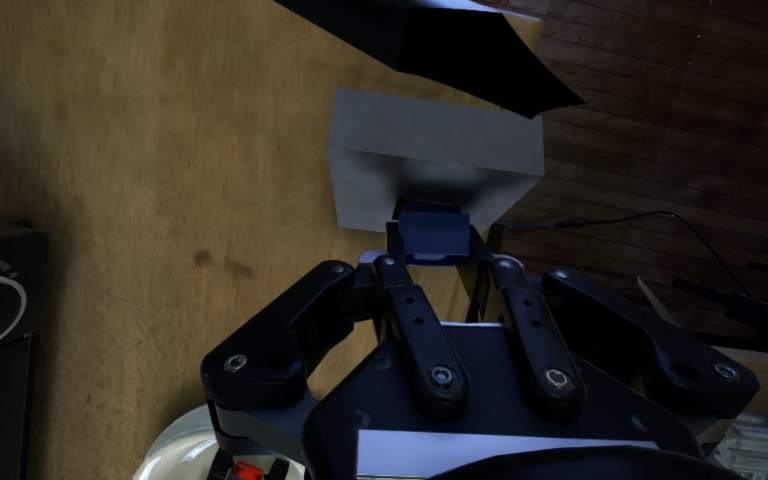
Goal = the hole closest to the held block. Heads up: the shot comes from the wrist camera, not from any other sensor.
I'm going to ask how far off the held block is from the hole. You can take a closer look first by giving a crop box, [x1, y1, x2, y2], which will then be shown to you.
[380, 110, 540, 270]
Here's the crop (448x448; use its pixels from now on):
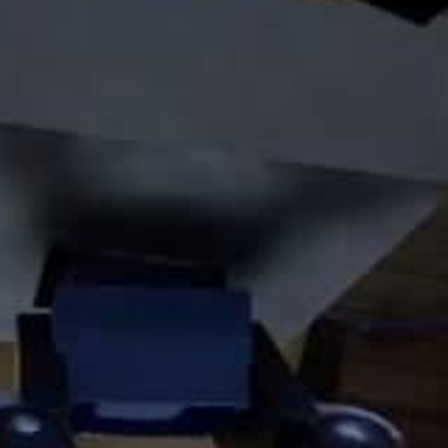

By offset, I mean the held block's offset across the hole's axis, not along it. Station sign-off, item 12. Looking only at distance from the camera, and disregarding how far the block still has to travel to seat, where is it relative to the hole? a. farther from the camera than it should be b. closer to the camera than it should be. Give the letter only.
b

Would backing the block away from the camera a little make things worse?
No

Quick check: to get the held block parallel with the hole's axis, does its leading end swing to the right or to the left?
Right

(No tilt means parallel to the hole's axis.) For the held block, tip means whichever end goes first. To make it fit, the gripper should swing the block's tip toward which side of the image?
Right

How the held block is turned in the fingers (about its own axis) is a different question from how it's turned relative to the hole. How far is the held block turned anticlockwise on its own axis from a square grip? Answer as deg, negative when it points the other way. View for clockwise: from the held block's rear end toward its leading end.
2

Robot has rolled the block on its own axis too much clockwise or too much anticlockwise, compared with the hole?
anticlockwise

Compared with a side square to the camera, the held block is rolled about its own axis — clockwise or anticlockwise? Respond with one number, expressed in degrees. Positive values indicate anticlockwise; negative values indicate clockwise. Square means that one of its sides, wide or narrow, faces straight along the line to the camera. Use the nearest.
-9

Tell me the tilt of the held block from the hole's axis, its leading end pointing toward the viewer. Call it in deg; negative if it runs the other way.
4

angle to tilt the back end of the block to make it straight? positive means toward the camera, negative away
+4°

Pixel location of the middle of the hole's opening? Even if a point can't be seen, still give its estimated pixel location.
(123, 287)

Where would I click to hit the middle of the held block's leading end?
(138, 289)

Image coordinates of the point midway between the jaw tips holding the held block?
(132, 365)

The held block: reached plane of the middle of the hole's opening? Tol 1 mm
No

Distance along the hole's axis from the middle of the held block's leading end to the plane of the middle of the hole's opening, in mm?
6.6 mm

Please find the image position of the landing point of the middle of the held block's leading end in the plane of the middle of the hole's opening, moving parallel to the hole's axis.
(141, 256)

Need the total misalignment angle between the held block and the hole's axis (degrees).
6
